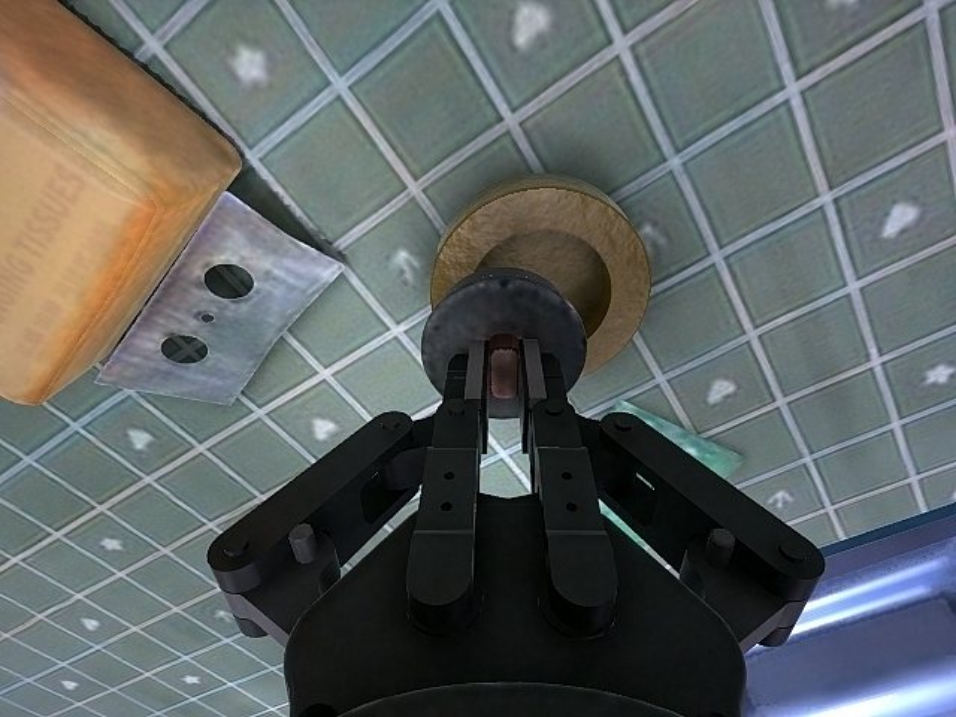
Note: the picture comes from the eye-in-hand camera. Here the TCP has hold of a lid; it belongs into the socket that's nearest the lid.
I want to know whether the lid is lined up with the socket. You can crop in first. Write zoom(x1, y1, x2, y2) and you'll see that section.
zoom(250, 80, 650, 480)
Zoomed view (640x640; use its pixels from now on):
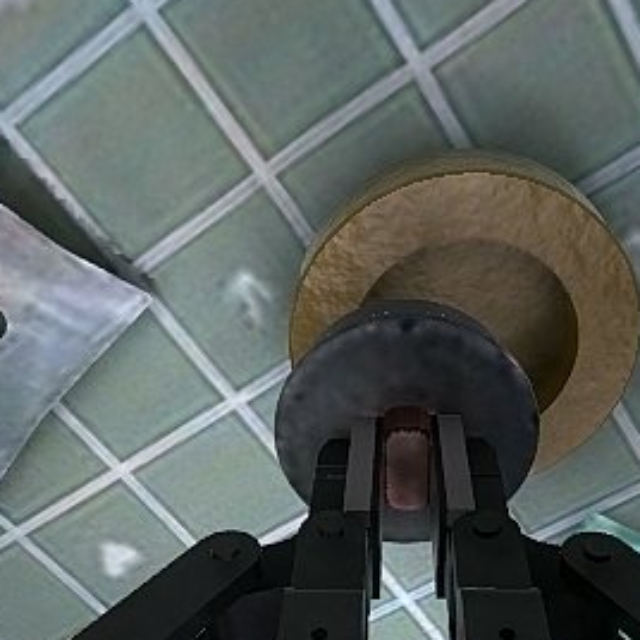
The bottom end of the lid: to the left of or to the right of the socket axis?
Left
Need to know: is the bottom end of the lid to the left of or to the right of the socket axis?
Left
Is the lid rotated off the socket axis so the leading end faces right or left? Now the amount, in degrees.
0 degrees
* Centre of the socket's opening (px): [464, 349]
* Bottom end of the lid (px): [404, 403]
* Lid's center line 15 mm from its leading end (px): [406, 435]
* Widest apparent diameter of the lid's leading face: 224 px
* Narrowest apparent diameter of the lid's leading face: 196 px
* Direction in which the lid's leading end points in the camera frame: [0.02, -0.54, 0.84]
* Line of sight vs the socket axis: 27 degrees
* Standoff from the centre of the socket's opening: 27.3 mm
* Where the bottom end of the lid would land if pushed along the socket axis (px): [402, 353]
